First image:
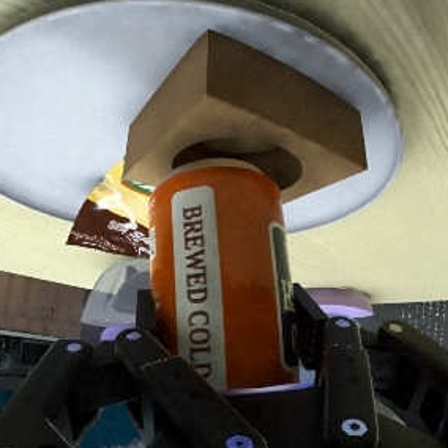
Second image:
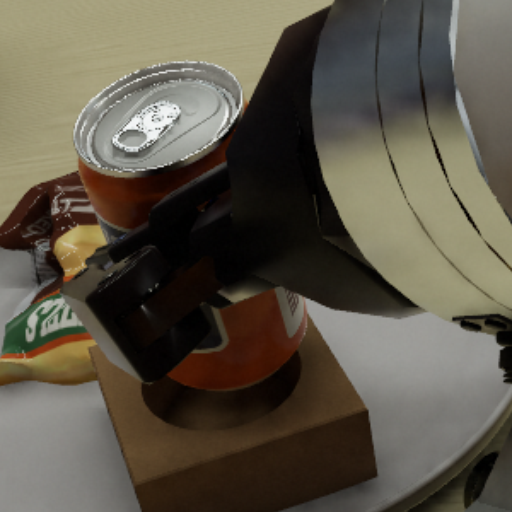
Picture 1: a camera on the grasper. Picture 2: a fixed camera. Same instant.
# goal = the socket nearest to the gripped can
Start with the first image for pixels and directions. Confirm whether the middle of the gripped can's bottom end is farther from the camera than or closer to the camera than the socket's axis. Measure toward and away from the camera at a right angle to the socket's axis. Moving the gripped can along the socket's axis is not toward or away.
Farther
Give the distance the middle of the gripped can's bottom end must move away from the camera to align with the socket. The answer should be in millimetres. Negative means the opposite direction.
-1.6
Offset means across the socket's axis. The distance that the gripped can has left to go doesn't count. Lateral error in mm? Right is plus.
-10.6 mm
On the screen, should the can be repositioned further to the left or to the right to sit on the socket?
It should be repositioned further to the right.
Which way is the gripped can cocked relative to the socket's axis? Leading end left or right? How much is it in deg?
Left, 8°
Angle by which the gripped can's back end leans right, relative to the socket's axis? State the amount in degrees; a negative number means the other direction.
8
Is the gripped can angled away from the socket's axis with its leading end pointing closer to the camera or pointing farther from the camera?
Farther
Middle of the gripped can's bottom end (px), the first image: x=212, y=183
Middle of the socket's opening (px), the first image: x=237, y=171
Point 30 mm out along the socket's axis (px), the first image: x=235, y=235
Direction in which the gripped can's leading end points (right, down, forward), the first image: [-0.03, -0.97, 0.24]
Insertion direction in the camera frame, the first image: [0.09, -0.98, 0.17]
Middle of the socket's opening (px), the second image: x=220, y=374
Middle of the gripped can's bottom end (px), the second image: x=232, y=343
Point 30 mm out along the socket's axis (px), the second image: x=204, y=309
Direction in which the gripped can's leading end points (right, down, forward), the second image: [0.31, 0.69, 0.66]
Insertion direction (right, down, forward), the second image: [0.25, 0.78, 0.57]
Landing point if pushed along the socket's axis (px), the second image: x=235, y=356
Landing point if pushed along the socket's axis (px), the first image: x=213, y=171
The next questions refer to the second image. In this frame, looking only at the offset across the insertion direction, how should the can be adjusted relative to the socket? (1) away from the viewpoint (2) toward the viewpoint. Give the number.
2
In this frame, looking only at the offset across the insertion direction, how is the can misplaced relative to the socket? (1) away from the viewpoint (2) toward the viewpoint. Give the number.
1
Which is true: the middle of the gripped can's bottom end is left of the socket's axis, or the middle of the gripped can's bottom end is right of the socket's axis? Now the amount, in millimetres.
Right, 7.0 mm
